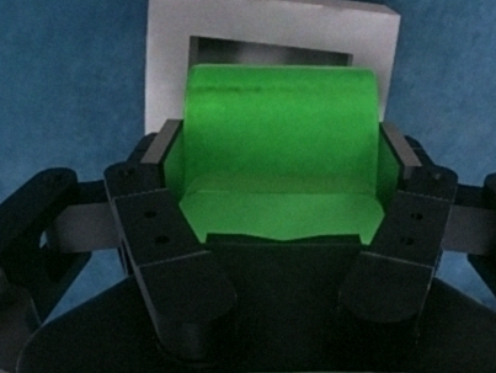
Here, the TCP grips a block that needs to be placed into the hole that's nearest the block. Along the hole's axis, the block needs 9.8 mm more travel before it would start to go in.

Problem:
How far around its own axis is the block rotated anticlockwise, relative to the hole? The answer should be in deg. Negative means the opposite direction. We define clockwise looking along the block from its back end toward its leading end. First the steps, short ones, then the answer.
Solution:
Across its leading end, its midline runs from (200, 142) to (358, 145)
Matched to the hole, that would run from (200, 135) to (357, 152)
So it's rolled about 5° anticlockwise
Final answer: 5
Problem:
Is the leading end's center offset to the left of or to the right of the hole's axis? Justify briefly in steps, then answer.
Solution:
Leading end at (279, 144), hole at (263, 122)
Gap along the axis ≈ 9.8 mm
Pushed straight in, it lands at (281, 135)
Its miss has a component of 20.5 px to the right
Scale that way ≈ 2.43 px/mm
Offset = 20.5 / 2.43 = 8.4 mm
Final answer: right
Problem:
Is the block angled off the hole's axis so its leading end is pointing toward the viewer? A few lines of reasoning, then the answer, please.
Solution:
If it were straight, the block would be seen about 24° from end-on
It's seen about 13° from end-on
Its back end leans 24 - 13 = 11° toward the viewer, so its leading end points away from the viewer
Final answer: no
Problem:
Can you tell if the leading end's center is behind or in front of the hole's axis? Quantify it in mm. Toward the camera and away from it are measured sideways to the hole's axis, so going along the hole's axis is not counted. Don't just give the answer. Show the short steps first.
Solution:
Leading end at (279, 144), hole at (263, 122)
Gap along the axis ≈ 9.8 mm
Pushed straight in, it lands at (281, 135)
Its miss has a component of 9.2 px away from the viewer
Scale that way ≈ 2.26 px/mm
Offset = 9.2 / 2.26 = 4.1 mm
Final answer: 4.1 mm behind
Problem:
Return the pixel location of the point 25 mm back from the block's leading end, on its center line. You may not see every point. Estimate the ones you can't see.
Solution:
(280, 160)
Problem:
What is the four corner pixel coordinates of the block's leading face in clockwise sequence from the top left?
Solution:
(200, 63), (361, 66), (354, 218), (202, 216)
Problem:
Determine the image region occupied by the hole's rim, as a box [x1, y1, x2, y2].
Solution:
[183, 35, 353, 199]
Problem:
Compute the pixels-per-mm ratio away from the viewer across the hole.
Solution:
2.3
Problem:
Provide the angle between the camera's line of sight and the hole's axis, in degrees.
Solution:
21
